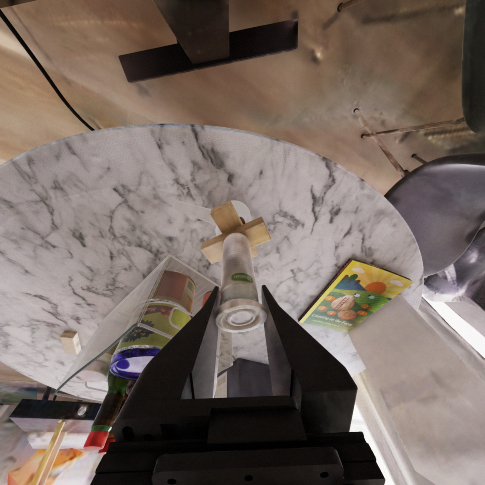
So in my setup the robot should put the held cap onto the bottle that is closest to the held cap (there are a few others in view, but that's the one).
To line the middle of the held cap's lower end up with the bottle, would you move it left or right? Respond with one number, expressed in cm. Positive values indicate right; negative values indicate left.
-0.06

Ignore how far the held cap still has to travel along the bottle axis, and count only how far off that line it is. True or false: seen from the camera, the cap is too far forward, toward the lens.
True

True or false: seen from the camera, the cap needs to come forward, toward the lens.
False

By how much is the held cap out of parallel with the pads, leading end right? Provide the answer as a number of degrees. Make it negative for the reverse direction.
0

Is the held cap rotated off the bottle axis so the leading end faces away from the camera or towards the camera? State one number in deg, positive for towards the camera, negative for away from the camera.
3

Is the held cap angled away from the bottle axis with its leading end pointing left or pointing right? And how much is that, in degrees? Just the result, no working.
right, 2°
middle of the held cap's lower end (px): (240,311)
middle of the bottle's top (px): (239,307)
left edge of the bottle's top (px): (219,309)
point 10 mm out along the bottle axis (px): (240,320)
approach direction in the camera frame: [-0.05, -0.56, 0.83]
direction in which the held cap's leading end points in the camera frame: [-0.03, -0.60, 0.80]
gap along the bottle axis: 0.41 cm
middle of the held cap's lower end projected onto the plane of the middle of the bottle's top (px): (240,305)
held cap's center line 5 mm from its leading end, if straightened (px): (241,317)
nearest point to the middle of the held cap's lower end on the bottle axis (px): (240,313)
